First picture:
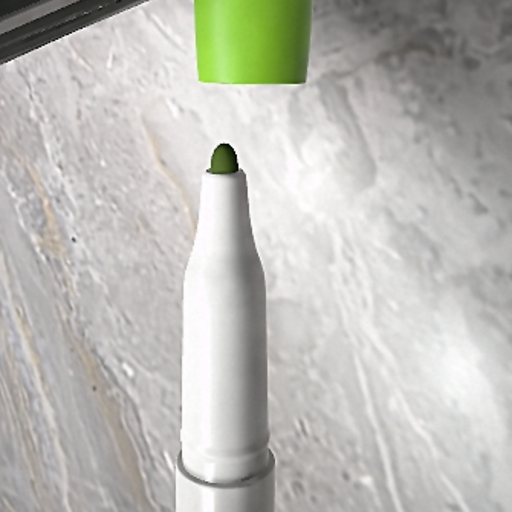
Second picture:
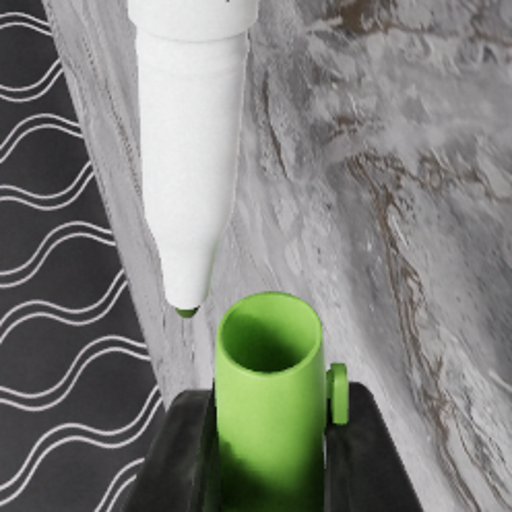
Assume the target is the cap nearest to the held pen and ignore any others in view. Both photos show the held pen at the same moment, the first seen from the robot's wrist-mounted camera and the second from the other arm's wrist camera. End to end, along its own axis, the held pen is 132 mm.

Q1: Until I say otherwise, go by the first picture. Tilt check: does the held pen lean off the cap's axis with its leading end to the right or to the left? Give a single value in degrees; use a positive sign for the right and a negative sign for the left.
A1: -1
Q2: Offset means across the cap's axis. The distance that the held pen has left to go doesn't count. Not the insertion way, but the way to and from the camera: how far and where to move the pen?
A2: 8 mm farther from the camera
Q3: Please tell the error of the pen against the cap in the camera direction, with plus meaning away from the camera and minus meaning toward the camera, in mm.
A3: -8 mm
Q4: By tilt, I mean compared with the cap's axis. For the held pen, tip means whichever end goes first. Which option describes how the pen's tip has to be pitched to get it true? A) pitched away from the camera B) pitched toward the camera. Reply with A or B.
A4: A
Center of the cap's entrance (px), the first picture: (252, 82)
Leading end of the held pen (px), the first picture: (224, 142)
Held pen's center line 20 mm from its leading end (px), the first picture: (225, 344)
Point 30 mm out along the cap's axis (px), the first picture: (248, 368)
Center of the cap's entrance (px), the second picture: (269, 331)
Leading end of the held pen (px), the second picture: (186, 315)
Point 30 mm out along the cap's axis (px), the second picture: (261, 80)
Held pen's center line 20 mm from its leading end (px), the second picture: (190, 143)
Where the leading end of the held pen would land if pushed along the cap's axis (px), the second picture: (190, 354)
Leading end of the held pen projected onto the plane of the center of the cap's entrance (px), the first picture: (224, 84)
